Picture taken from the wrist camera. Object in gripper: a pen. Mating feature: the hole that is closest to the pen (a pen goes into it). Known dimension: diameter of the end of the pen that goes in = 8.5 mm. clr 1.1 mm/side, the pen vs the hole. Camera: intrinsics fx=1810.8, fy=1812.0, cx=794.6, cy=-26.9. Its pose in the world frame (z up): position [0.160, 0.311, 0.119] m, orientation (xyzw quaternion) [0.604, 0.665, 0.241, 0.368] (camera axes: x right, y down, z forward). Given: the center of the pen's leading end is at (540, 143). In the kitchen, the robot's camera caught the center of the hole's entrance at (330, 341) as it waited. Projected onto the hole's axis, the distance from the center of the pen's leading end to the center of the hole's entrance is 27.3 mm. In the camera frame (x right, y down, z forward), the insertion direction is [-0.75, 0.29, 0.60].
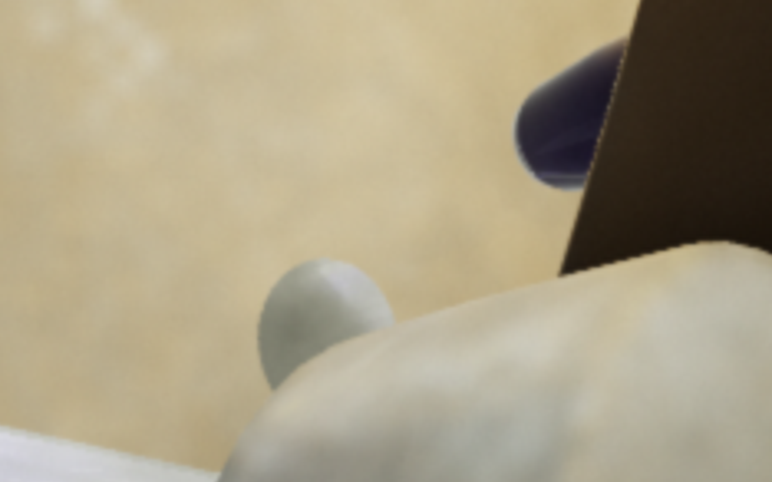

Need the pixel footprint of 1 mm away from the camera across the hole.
13.2
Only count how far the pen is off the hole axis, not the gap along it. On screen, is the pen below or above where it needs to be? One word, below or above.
above
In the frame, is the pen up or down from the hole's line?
It's up from the line in the frame.
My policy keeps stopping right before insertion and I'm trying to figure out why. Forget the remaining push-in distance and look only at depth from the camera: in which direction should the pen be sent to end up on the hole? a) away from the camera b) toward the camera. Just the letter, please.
a
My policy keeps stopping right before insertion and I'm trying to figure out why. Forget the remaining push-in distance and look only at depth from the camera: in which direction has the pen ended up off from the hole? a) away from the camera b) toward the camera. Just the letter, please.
b
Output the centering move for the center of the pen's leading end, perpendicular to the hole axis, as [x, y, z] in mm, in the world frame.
[5.8, 5.0, 2.8]
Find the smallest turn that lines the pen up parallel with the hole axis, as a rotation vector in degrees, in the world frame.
[0, 0, 1]
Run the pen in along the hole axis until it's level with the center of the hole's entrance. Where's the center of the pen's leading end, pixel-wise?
(252, 244)
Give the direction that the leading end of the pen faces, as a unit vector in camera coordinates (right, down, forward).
[-0.76, 0.28, 0.59]
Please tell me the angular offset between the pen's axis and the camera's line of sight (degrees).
45 degrees
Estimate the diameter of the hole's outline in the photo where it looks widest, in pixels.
168 px
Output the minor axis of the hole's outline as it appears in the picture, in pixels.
139 px
